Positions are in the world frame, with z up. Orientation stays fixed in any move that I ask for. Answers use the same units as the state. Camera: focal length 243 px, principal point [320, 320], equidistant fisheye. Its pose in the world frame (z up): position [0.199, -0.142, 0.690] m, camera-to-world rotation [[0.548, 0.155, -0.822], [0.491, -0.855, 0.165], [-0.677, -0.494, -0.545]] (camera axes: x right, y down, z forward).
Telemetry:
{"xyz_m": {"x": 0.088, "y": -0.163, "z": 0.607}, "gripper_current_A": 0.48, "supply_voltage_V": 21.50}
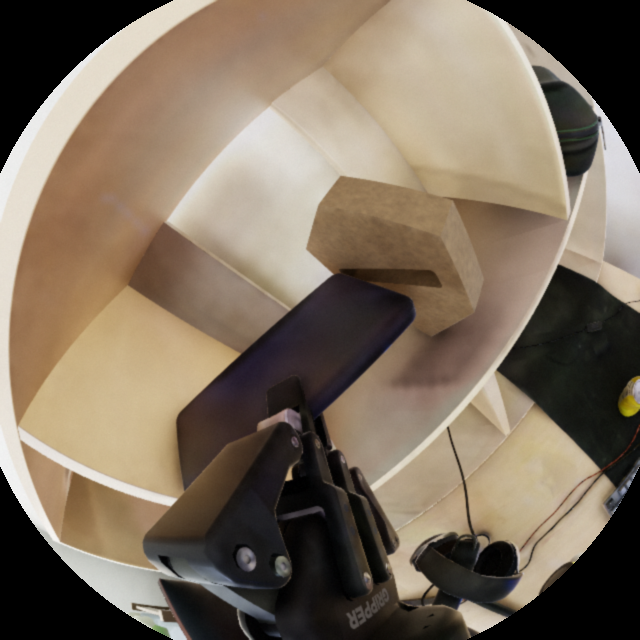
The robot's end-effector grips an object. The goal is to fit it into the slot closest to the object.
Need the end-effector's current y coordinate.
-0.163 m
